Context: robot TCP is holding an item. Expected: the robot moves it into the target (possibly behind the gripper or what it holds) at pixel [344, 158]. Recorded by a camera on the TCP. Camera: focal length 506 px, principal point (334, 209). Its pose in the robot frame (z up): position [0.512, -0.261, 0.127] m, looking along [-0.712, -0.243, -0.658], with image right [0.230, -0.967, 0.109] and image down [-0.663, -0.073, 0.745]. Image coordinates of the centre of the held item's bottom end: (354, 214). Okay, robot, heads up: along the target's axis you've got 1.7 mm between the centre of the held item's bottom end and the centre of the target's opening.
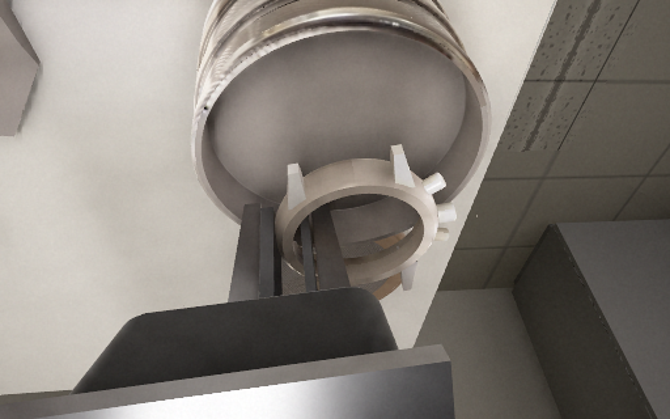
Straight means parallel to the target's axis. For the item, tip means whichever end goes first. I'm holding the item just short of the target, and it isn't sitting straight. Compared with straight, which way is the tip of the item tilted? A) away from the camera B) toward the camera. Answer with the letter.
A
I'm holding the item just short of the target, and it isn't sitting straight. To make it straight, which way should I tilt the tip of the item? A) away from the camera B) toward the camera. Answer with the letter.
B
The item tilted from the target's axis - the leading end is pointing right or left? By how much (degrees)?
0°
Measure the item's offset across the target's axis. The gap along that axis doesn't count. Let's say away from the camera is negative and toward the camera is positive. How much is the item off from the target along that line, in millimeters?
-18.1 mm
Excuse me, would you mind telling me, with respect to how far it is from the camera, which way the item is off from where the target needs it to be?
Too far from the camera
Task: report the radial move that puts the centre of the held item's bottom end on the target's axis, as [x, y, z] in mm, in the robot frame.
[16.8, 6.6, 0.0]
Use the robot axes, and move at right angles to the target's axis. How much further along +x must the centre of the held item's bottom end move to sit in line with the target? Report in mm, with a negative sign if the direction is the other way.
16.8
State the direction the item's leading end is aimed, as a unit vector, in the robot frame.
[-0.03, 0.00, -1.00]
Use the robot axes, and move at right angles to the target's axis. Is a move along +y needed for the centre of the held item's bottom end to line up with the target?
Yes
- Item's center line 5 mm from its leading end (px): (356, 228)
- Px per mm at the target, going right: 4.3
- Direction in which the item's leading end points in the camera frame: [-0.11, -0.72, 0.68]
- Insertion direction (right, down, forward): [-0.11, -0.74, 0.66]
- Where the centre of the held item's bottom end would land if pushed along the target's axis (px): (353, 209)
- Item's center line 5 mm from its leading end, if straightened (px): (356, 229)
